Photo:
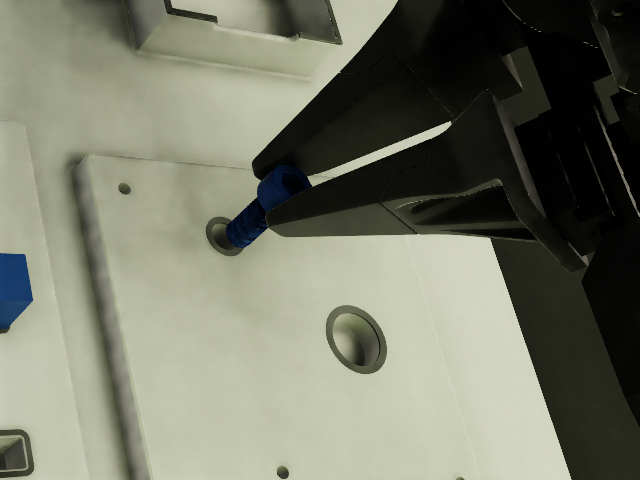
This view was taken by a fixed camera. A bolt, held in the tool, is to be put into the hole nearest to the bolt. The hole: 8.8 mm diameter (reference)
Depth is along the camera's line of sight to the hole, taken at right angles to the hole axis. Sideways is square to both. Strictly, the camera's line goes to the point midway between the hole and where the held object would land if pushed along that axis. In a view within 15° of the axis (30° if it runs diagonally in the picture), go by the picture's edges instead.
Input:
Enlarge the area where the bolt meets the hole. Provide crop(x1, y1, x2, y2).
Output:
crop(160, 150, 320, 310)
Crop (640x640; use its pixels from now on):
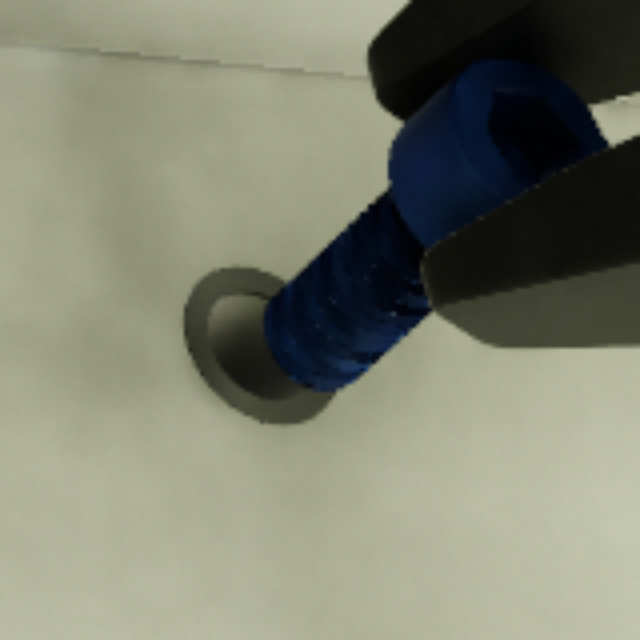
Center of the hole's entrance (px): (261, 345)
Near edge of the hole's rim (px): (227, 376)
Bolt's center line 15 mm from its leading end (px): (424, 237)
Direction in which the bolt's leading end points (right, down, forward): [-0.56, 0.47, 0.68]
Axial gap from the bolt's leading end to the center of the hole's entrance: 9 mm
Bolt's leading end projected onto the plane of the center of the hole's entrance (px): (242, 403)
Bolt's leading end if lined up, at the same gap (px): (328, 284)
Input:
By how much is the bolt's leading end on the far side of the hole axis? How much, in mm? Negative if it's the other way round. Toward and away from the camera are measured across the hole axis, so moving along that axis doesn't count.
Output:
-5
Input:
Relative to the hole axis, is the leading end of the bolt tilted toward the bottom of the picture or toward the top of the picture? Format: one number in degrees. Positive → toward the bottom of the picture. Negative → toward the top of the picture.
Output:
1
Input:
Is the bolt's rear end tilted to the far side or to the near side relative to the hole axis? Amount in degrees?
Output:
1° to the far side
